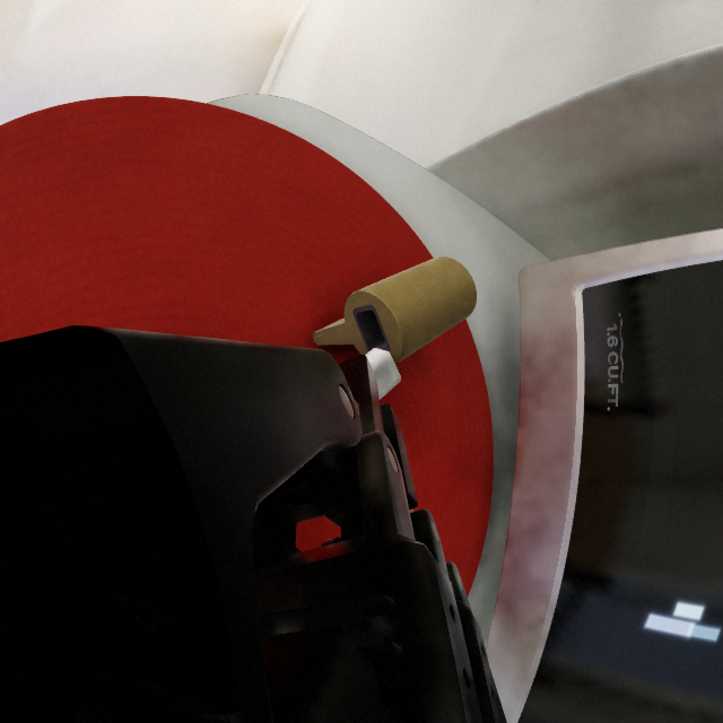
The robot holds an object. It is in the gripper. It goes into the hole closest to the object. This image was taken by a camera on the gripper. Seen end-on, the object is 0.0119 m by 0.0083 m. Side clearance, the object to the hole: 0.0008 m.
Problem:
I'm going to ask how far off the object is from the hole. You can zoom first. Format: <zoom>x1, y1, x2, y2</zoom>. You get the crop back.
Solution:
<zoom>320, 290, 480, 450</zoom>
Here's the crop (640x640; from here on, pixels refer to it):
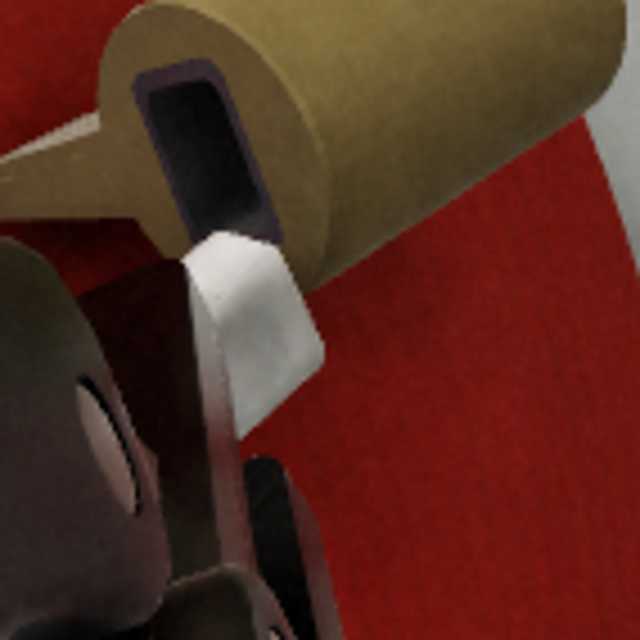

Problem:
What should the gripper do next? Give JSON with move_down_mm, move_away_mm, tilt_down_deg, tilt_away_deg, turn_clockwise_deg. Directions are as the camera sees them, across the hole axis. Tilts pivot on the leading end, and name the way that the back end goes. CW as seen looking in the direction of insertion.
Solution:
{"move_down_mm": -11.9, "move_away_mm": 4.1, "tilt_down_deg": -9, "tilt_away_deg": -11, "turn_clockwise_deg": -11}

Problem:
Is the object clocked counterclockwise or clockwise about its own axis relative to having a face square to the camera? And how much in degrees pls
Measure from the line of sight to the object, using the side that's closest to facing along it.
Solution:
clockwise, 34 degrees

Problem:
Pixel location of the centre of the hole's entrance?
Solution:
(205, 160)

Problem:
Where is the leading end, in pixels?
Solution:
(277, 290)

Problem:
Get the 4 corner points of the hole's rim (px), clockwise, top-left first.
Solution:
(141, 92), (213, 75), (273, 232), (198, 239)

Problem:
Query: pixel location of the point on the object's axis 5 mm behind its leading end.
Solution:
(233, 329)

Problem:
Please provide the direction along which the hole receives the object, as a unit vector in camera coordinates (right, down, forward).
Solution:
[0.72, -0.43, 0.54]

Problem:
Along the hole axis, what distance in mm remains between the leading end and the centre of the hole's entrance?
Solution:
3 mm

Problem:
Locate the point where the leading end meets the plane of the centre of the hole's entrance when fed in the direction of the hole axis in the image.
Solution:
(305, 272)

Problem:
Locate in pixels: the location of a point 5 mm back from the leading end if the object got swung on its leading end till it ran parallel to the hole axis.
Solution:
(233, 319)
